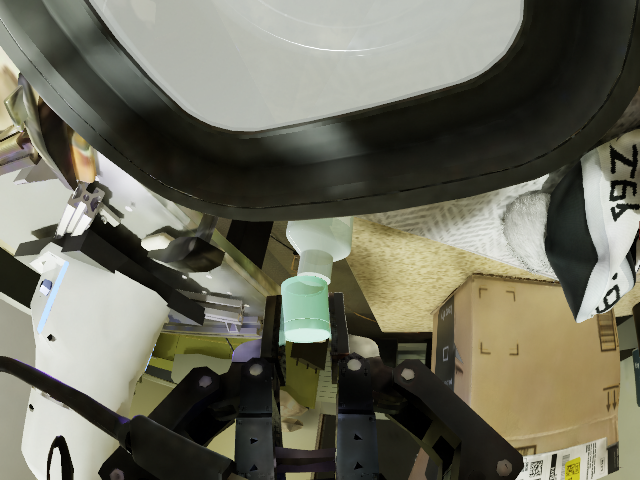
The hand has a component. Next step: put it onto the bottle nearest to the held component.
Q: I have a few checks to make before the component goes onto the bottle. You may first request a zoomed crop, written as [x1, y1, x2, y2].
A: [230, 230, 370, 370]
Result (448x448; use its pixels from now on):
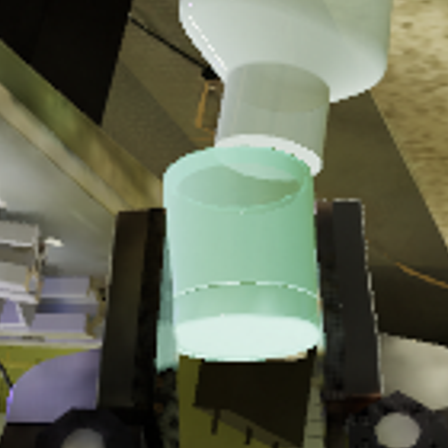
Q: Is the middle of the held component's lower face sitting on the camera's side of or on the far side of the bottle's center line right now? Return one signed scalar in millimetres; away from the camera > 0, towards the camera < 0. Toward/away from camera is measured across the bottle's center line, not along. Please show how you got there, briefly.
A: Leading end at [238, 178], bottle at [267, 158]
Gap along the axis ≈ 7.5 mm
Pushed straight on, it lands at [245, 133]
Its miss has a component of 21.3 px towards the camera
Scale that way ≈ 2.55 px/mm
Offset = 21.3 / 2.55 = 8.4 mm
=> -8.4
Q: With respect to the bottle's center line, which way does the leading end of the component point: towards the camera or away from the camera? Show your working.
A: If it were straight, the component would be seen about 68° from end-on
It's seen about 64° from end-on
Its tail end leans 68 - 64 = 4° towards the camera, so its leading end points away from the camera
=> Away
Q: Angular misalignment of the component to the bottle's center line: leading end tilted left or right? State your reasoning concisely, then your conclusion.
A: Leading end at [238, 178]
20 mm back along its center line: [242, 304]
If it were straight, that would be at [217, 305]
The difference has a component of 24.4 px right
At about 7.0 px/mm, that's 24.4 / 7.0 = 3.5 mm
Its tail end leans asin(3.5 / 20) = 10° that way, so its leading end points left
=> Left
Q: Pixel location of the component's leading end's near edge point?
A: [241, 144]
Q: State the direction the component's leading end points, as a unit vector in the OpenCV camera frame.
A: [-0.05, -0.83, 0.55]
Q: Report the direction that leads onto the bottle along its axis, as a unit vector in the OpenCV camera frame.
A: [0.13, -0.85, 0.51]
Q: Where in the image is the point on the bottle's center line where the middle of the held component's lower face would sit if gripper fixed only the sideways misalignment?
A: [260, 201]
